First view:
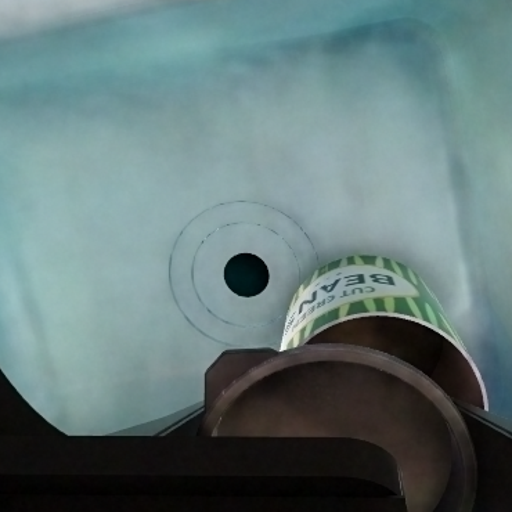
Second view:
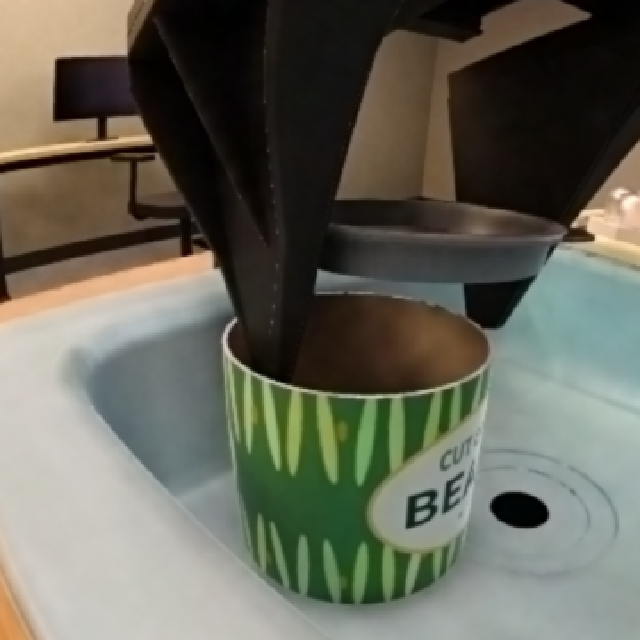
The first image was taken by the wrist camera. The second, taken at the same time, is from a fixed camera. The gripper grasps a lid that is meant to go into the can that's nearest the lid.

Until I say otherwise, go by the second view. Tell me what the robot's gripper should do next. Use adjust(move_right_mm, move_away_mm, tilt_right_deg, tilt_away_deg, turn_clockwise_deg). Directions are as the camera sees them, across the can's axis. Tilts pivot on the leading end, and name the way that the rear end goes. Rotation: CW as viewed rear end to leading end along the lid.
adjust(-11.7, -6.2, 1, -3, 0)
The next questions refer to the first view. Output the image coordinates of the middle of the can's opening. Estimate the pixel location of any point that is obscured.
[378, 415]
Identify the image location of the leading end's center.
[332, 450]
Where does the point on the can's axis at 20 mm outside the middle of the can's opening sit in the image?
[386, 465]
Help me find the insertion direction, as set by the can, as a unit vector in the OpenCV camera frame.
[0.03, -0.14, 0.99]
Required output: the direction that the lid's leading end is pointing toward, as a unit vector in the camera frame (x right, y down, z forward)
[0.04, -0.19, 0.98]
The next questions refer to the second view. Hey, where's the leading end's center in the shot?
[416, 253]
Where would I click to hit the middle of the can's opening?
[358, 333]
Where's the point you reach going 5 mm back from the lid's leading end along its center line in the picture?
[418, 231]
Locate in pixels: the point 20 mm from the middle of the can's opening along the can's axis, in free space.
[363, 247]
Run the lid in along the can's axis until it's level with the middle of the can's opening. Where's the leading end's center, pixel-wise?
[410, 327]
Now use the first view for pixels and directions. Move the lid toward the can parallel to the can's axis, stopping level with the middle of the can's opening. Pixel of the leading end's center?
[331, 407]
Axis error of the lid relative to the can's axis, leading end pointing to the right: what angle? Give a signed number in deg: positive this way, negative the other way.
1
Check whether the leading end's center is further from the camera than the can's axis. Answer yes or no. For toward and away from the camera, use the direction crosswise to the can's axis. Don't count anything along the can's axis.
No
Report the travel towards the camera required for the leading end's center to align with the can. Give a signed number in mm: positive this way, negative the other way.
-3.5
